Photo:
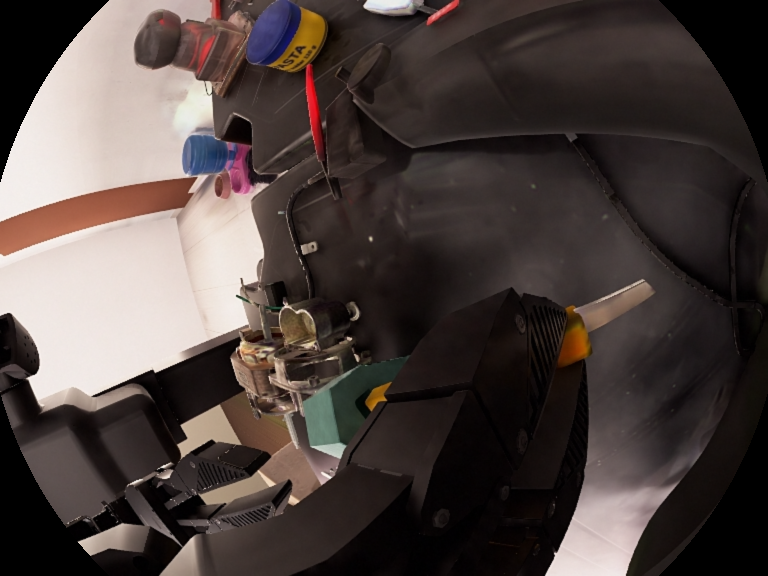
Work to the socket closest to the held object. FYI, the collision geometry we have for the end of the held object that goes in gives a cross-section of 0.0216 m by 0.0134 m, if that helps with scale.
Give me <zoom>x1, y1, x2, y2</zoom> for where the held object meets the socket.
<zoom>320, 360, 420, 460</zoom>
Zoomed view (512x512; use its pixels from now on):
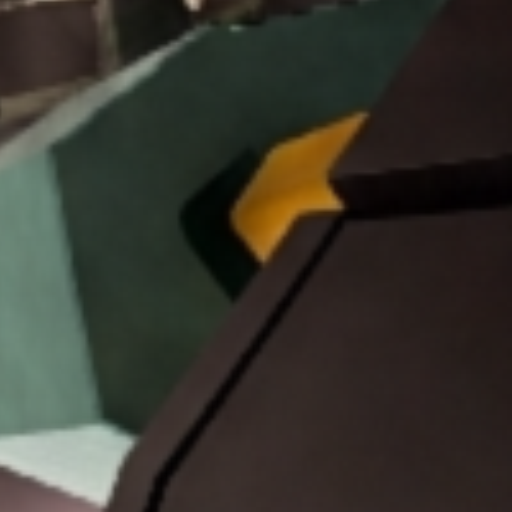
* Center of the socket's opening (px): [270, 261]
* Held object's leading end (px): [294, 251]
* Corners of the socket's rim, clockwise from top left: [168, 217], [250, 144], [365, 300], [292, 380]
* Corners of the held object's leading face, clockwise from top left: [264, 150], [361, 277], [324, 353], [219, 222]
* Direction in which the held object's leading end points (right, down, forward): [-0.77, 0.45, 0.45]
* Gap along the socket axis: 0.002 m
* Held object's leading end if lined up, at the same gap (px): [283, 257]
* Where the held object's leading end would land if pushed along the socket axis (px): [280, 256]

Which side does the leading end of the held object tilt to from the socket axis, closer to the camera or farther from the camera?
Closer

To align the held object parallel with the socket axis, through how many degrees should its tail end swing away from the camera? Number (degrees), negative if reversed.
-13

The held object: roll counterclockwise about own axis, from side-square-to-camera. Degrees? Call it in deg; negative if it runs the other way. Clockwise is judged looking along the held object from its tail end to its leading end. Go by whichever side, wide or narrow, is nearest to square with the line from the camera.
33

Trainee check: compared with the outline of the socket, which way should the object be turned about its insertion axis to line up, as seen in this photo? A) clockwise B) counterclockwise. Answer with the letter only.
A

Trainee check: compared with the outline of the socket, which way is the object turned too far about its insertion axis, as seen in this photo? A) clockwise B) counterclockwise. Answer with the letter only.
B

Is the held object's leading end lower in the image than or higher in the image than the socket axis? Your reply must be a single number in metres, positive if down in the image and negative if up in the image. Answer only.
0.000
